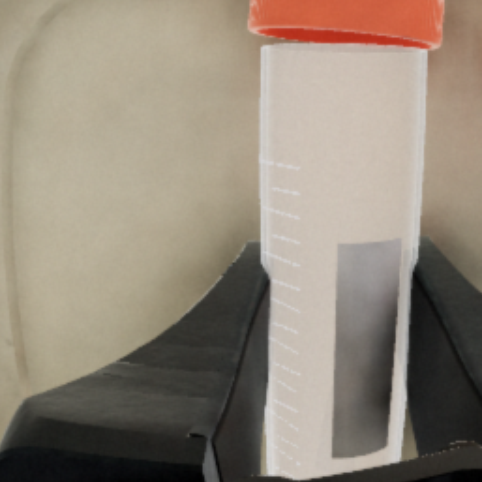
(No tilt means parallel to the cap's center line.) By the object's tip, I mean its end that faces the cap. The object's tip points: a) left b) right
a

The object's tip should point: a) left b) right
b
